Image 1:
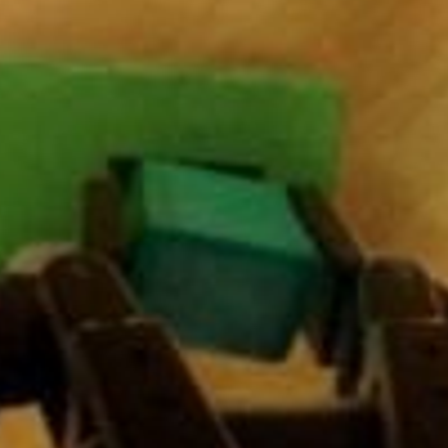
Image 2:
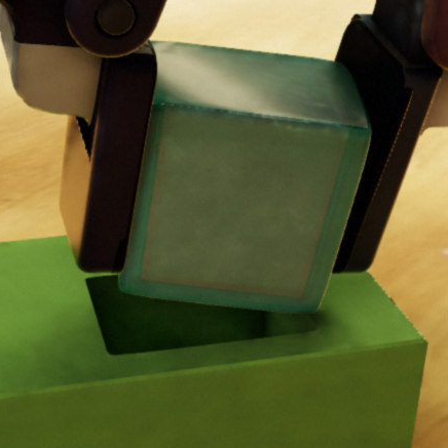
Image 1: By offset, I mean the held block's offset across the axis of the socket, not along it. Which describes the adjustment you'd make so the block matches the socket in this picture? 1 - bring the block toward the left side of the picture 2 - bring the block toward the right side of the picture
1
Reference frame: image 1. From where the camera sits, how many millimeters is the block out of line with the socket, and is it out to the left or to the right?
3.4 mm, to the right
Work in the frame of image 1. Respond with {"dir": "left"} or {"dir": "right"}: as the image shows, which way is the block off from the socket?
{"dir": "right"}
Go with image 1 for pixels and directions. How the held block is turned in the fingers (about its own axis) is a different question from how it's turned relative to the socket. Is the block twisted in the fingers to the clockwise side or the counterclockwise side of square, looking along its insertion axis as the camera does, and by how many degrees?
the clockwise side, 11 degrees
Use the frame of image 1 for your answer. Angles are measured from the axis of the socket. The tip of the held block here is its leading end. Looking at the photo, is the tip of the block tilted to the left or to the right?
To the left.
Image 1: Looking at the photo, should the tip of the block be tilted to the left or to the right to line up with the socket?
To the right.
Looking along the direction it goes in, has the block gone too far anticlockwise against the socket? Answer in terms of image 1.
No
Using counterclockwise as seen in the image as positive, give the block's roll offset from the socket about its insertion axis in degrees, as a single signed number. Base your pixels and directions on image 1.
-10
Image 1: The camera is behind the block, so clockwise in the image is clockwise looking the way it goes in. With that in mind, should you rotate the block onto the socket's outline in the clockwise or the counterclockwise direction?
Rotate it in the counterclockwise direction.
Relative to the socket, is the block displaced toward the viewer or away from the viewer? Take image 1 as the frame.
Toward the viewer
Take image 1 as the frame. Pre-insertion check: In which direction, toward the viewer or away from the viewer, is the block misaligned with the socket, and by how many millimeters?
Toward the viewer, 1.0 mm
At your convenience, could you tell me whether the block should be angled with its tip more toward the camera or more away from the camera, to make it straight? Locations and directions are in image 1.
Away
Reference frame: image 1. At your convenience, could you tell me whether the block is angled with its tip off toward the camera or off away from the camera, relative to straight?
Toward
